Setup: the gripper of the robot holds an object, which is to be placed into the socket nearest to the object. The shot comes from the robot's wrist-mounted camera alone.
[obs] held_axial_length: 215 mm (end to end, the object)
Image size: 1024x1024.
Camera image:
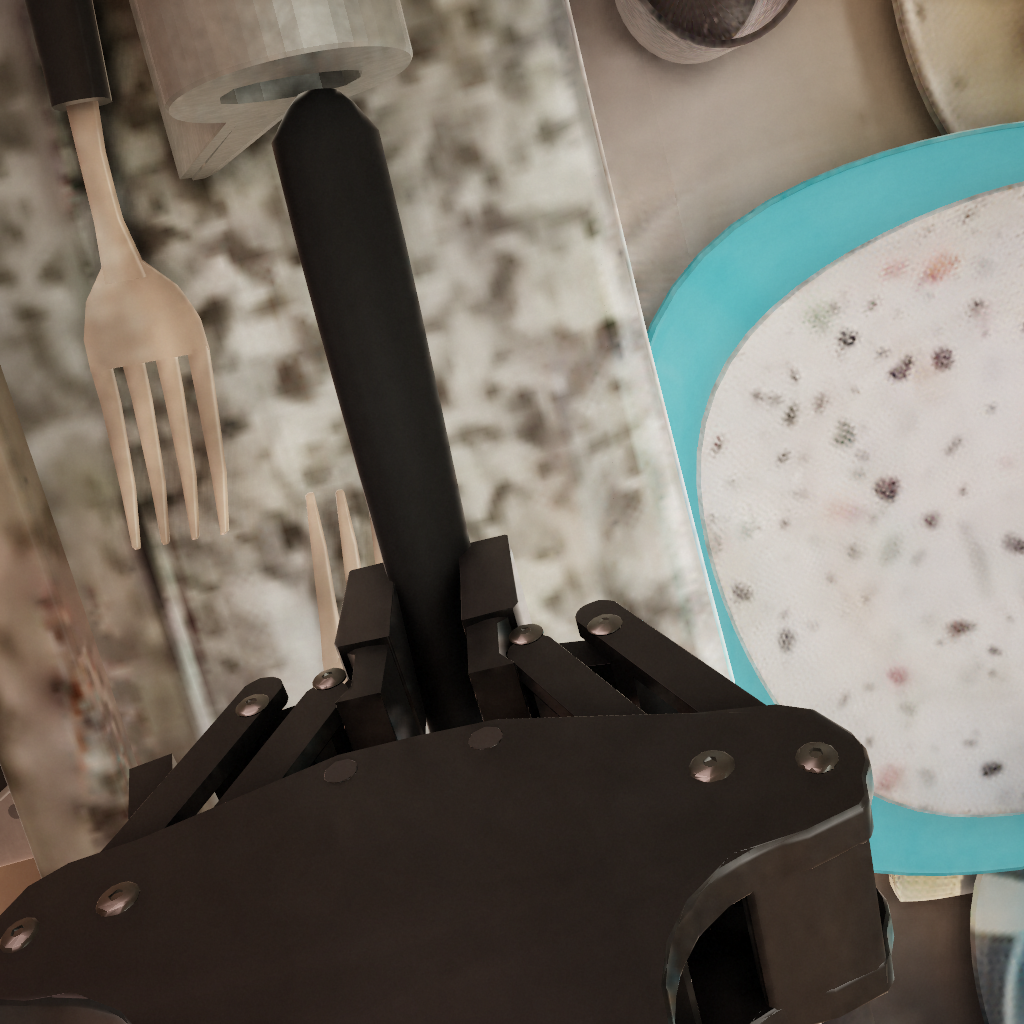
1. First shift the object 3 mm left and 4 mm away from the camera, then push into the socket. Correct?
No. That move goes the wrong way. Tilt the object's back end 14° away from the camera, pivoting on its leading end. Move the object 3 mm left and 4 mm toward the camera. Then guide it straight in.
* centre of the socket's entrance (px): [291, 87]
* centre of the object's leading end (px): [316, 101]
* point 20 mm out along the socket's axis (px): [328, 224]
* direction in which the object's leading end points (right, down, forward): [-0.24, -0.97, 0.07]
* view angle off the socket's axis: 78°
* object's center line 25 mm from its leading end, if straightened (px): [360, 266]
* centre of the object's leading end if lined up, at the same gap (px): [295, 100]
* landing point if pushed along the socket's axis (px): [313, 88]
